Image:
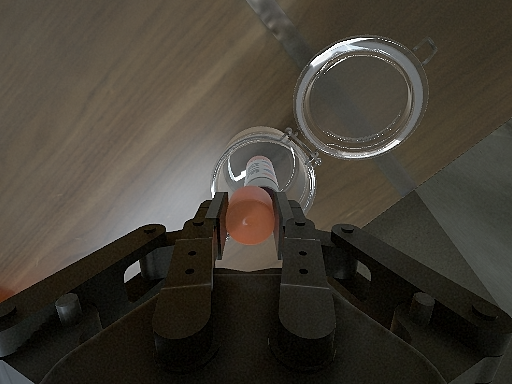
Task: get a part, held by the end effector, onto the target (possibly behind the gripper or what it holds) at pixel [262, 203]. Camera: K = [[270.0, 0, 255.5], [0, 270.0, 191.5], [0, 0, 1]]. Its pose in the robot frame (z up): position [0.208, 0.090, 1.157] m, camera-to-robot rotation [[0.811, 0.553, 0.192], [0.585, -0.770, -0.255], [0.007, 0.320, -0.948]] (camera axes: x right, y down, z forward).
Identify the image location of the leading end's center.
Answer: [250, 206]
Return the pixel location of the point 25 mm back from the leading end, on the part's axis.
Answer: [250, 223]
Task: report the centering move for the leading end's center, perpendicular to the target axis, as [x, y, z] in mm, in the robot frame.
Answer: [7.6, 2.4, 0.0]
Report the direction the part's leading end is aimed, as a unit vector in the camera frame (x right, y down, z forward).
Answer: [-0.01, -0.32, 0.95]
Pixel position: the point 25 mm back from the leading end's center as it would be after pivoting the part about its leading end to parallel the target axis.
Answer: [250, 223]
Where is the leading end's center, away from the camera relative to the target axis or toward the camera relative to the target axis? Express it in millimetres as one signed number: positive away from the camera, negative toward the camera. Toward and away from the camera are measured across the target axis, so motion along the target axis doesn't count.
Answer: -2.8
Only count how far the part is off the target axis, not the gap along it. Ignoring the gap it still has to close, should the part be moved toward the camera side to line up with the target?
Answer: No
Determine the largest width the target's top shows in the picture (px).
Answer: 38 px
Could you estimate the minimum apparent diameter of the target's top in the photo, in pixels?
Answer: 35 px
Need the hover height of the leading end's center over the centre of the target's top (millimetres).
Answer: 11.6 mm
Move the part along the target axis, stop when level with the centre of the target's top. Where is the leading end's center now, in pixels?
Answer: [250, 199]
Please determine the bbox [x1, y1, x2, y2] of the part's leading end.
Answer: [228, 185, 272, 226]
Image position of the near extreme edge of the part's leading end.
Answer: [249, 185]
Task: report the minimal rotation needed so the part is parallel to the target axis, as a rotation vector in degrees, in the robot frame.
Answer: [0, 0, 0]
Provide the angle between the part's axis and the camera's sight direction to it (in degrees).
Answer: 22 deg
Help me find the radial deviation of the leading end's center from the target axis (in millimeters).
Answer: 8.0 mm
